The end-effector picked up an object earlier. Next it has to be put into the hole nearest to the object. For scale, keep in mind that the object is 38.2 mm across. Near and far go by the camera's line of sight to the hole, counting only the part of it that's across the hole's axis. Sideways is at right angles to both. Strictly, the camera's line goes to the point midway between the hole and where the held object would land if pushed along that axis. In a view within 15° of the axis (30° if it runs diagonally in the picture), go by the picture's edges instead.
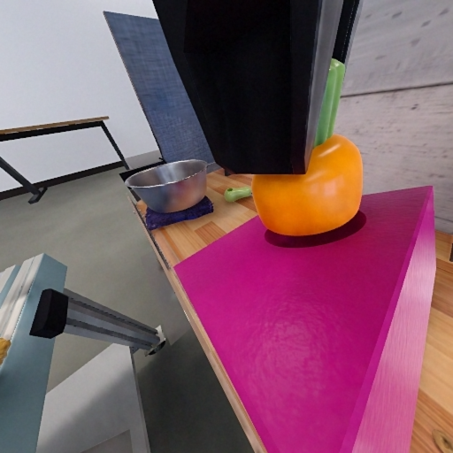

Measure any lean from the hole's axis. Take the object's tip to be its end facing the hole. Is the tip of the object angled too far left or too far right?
Too far left

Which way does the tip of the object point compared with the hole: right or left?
Left

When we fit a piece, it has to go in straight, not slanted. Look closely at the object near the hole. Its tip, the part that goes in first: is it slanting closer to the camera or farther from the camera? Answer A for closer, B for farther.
B
